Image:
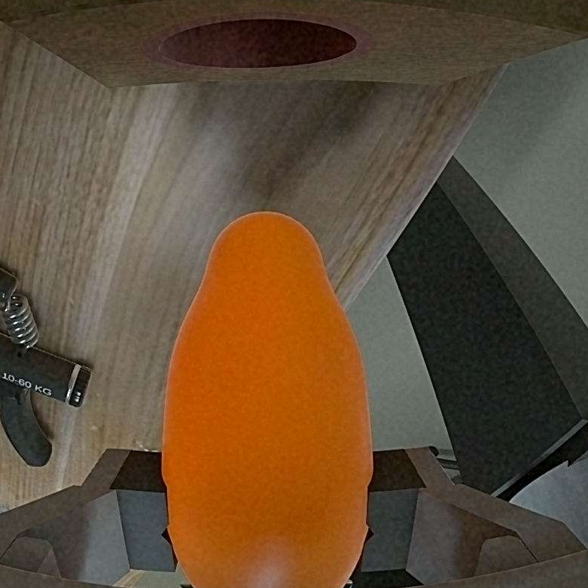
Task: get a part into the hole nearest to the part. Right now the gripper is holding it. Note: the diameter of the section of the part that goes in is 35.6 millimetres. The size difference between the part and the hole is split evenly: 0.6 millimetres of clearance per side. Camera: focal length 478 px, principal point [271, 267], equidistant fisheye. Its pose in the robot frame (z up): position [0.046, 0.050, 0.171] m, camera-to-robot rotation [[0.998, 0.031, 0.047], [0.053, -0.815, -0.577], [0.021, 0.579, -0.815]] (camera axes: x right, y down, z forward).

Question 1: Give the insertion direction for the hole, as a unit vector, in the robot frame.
[-0.07, 0.92, -0.40]

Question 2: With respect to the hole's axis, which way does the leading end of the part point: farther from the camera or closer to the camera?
Farther

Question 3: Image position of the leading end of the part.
[265, 214]

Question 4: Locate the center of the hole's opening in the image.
[257, 48]

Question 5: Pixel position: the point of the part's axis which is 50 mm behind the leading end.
[267, 485]

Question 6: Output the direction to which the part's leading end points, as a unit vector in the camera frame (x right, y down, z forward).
[-0.01, -0.98, 0.19]

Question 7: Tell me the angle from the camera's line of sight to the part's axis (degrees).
73°

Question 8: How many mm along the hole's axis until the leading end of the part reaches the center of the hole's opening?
31.7 mm

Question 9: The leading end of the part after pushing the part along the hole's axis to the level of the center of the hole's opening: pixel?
[260, 47]

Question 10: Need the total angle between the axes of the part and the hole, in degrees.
23°
